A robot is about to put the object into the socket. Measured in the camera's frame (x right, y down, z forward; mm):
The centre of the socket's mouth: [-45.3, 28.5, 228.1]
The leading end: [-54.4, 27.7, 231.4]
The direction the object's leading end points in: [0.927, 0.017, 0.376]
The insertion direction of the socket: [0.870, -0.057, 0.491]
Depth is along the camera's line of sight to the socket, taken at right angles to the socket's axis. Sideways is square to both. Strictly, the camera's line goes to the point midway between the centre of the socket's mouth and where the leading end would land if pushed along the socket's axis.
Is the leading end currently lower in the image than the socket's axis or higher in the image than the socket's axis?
higher
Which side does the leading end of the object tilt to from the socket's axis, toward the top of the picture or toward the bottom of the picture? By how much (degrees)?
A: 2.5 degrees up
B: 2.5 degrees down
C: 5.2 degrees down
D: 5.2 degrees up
C
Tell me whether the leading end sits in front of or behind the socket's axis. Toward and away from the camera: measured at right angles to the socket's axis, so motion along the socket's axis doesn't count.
behind
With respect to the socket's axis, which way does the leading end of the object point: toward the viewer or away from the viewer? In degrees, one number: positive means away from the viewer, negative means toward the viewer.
-6.7
